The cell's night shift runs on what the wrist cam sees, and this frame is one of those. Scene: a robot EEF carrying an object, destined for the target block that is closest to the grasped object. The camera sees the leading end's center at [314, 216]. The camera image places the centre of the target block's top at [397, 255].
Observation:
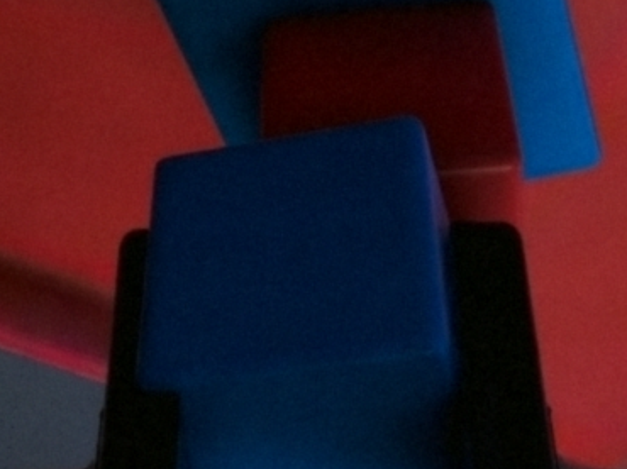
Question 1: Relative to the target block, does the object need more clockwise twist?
Yes.
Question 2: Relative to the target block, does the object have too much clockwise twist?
No.
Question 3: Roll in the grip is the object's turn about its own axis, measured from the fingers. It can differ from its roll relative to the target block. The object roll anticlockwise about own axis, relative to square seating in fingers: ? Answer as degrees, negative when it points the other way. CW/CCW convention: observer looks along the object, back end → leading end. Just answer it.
13
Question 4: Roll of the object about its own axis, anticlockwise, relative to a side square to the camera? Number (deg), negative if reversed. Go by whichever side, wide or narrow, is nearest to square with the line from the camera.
13
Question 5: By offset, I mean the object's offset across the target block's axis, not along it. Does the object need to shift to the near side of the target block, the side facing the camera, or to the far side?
far
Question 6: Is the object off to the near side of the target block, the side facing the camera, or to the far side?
near
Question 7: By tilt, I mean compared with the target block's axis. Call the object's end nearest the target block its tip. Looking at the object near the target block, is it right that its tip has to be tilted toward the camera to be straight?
No
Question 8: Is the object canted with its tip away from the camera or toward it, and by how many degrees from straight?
Tip toward the camera, 3°
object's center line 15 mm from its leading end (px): [317, 327]
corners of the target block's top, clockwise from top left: [258, 178], [525, 159], [523, 326], [286, 338]
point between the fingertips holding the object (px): [317, 273]
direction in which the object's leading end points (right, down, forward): [0.04, -0.69, 0.72]
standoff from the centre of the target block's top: 1.6 mm
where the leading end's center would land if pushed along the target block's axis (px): [314, 206]
